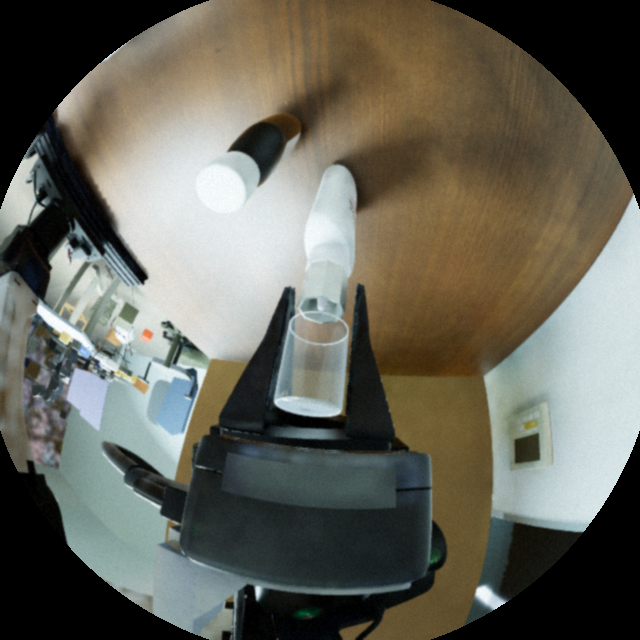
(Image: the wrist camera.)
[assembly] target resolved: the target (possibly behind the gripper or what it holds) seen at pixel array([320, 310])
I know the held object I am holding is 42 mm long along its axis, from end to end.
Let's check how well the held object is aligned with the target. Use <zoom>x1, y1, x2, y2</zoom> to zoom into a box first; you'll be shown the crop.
<zoom>220, 240, 420, 440</zoom>
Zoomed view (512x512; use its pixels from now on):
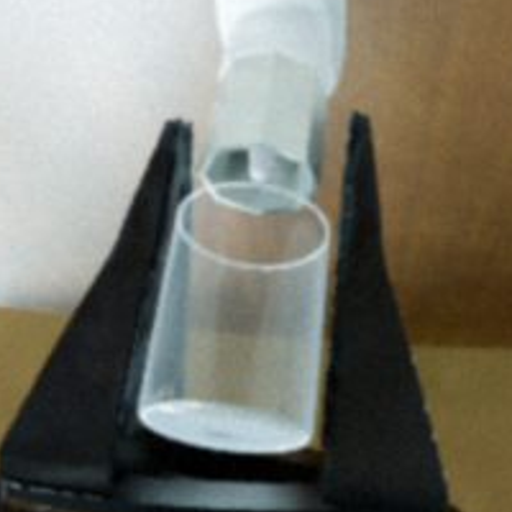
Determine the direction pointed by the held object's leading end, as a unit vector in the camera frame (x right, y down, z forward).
[0.12, -0.81, 0.57]
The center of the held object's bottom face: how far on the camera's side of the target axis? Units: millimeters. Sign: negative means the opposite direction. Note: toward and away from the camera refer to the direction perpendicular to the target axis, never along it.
-2
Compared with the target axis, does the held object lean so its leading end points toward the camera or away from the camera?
away
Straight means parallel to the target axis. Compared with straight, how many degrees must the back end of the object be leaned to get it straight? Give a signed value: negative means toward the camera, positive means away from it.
+3°
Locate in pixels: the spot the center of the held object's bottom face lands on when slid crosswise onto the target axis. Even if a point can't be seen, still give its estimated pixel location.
[251, 222]
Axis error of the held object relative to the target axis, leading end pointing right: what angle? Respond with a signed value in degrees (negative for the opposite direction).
-1
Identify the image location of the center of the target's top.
[258, 181]
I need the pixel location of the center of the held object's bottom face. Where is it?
[253, 228]
